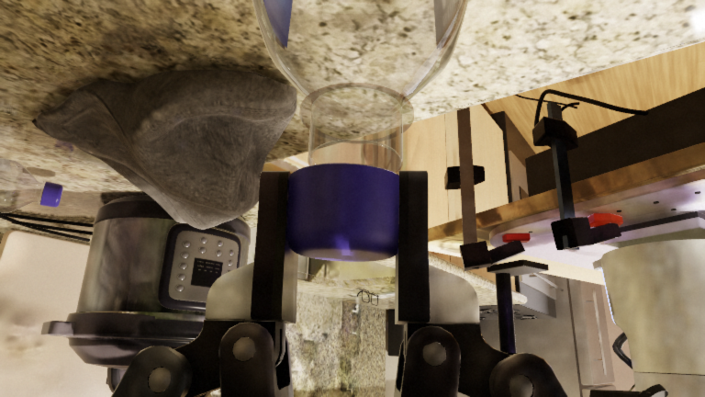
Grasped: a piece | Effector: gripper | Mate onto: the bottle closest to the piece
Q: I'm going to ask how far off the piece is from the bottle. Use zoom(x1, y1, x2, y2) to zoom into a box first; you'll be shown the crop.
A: zoom(270, 120, 460, 310)
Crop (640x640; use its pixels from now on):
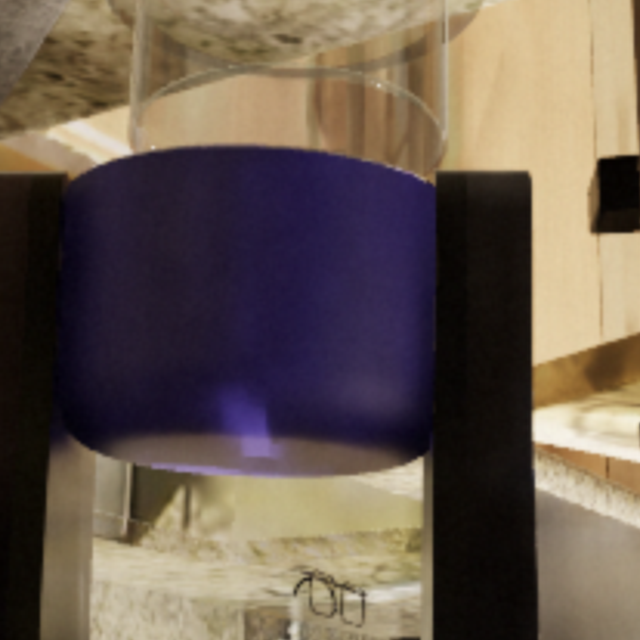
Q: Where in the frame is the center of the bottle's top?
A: (286,146)
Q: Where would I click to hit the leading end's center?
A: (260,206)
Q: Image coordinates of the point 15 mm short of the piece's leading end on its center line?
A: (252,392)
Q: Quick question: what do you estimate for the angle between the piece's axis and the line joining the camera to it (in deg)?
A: 73
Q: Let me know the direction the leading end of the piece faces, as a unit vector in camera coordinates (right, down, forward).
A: [0.04, -0.97, 0.26]
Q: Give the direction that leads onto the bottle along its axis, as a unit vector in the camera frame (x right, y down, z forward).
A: [0.03, -0.94, 0.33]
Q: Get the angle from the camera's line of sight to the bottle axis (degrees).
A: 67
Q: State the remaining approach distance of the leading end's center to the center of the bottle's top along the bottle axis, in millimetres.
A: 4.2 mm
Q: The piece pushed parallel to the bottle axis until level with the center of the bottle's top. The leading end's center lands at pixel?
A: (262,158)
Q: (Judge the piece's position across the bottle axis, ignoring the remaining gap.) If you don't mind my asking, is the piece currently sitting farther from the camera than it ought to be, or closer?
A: farther
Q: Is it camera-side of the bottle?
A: No.
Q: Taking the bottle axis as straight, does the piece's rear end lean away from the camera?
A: yes
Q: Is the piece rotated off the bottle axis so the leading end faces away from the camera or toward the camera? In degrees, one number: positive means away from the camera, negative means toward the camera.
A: -4
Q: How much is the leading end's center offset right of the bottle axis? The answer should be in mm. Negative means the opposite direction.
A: -1.9
